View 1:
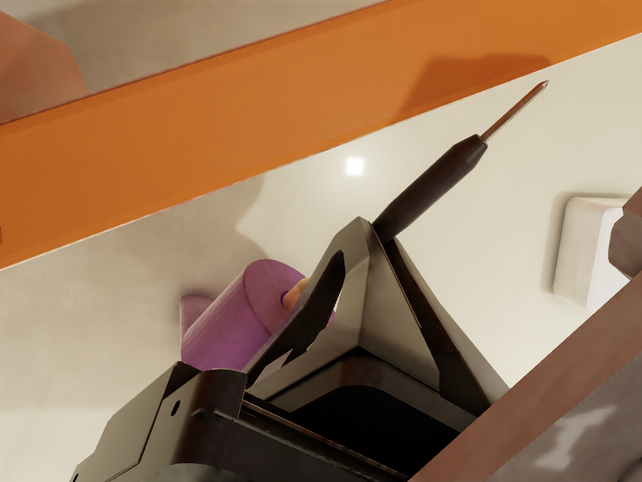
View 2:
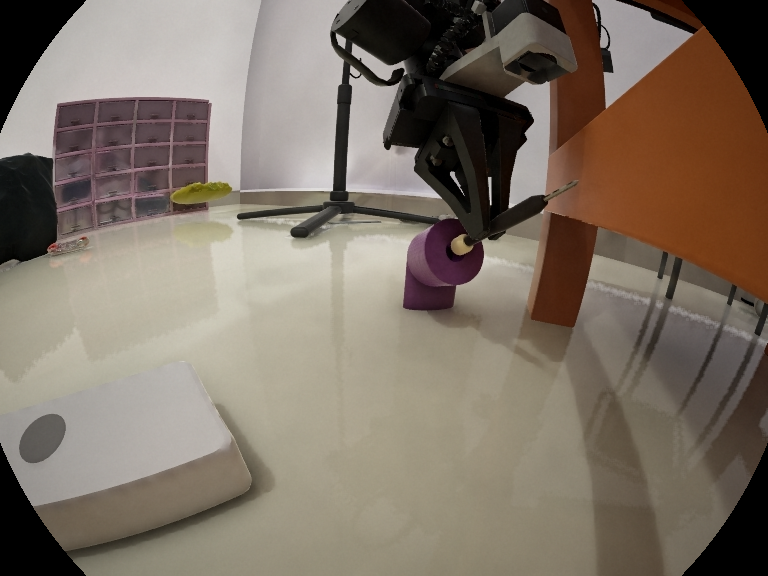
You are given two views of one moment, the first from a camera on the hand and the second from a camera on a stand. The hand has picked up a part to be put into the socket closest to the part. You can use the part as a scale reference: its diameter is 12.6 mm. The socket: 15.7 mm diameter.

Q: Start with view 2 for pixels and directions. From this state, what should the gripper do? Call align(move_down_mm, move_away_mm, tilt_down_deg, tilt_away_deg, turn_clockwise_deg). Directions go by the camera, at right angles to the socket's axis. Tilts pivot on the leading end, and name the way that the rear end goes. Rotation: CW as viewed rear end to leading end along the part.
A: align(2.2, -2.3, 5, -4, 0)
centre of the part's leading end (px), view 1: (294,309)
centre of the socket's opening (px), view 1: (296,307)
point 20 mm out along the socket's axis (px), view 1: (331,274)
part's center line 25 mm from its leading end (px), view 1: (337,270)
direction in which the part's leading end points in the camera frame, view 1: [-0.63, 0.61, 0.49]
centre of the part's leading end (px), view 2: (457,247)
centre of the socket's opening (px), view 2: (455,251)
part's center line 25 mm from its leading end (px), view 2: (475,237)
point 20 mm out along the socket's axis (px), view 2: (469,246)
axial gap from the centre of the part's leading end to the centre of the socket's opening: 0.5 mm
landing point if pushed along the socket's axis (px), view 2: (457,247)
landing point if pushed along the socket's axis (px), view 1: (293,310)
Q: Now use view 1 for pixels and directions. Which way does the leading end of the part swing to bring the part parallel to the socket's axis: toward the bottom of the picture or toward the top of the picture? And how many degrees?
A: 1.3° down
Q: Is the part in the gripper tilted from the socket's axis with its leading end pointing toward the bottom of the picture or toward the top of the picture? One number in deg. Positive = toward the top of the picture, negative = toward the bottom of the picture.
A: 1.3
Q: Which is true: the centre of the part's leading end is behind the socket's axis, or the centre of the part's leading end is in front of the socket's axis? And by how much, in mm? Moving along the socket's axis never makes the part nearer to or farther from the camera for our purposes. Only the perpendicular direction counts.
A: 3.2 mm in front
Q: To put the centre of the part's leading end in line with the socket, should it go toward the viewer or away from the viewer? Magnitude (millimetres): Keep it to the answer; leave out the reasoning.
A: 3.2 mm away
